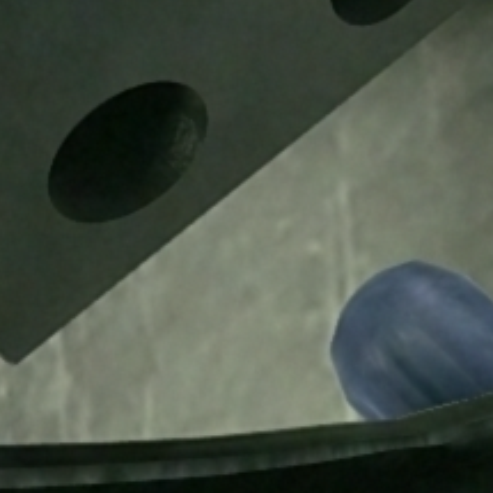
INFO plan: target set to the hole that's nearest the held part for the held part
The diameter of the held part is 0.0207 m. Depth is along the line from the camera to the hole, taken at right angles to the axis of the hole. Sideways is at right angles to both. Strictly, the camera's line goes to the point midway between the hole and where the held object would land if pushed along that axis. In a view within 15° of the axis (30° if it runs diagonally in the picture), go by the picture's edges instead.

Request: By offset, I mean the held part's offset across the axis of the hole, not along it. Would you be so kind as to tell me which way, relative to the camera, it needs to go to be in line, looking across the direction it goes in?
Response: Toward the camera
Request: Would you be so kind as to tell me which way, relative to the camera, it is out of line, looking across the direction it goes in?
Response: Away from the camera
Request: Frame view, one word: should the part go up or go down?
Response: down
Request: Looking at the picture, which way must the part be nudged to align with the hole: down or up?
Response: Down
